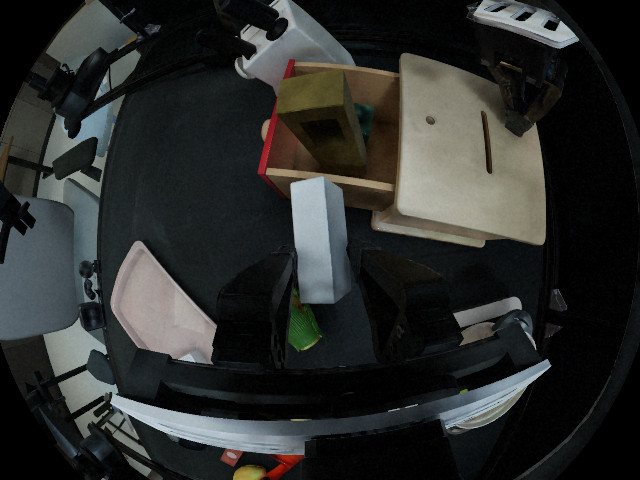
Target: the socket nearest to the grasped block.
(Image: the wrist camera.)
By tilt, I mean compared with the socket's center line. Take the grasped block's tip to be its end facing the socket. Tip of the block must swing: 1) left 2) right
2
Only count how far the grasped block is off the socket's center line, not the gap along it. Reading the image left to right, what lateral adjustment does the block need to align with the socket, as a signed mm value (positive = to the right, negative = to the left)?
+3 mm
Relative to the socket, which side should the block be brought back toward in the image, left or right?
Right
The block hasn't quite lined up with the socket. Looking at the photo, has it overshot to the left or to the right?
It has overshot to the left.
